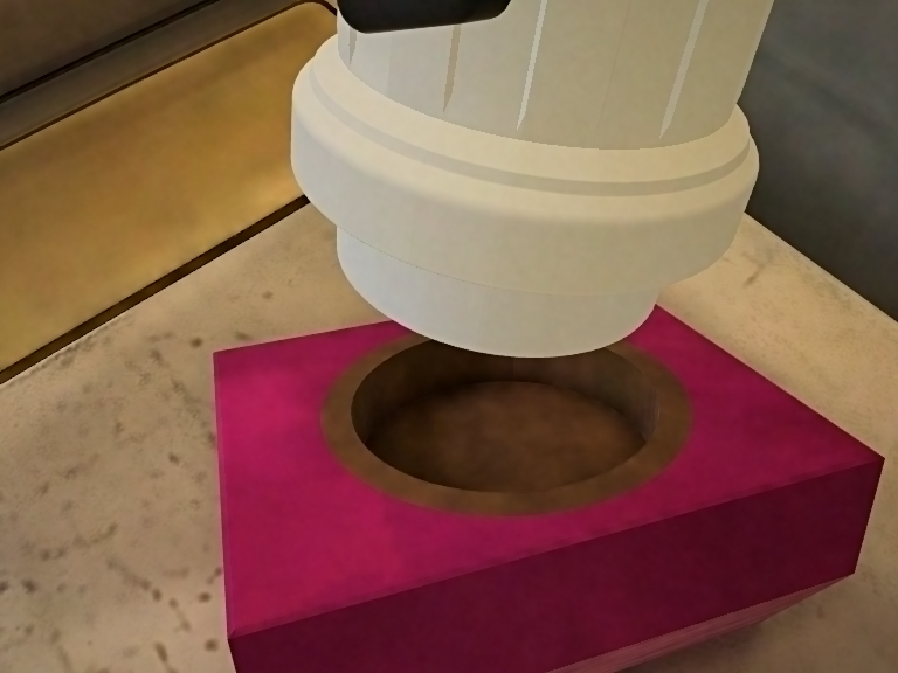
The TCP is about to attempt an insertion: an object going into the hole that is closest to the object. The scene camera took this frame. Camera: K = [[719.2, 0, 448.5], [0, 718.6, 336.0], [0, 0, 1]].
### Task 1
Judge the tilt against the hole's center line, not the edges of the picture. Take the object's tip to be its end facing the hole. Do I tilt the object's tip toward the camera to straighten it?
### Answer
Yes.
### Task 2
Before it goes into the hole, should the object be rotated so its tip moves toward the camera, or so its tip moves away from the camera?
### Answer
It should be rotated so its tip moves toward the camera.
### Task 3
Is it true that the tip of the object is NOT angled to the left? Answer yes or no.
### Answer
no
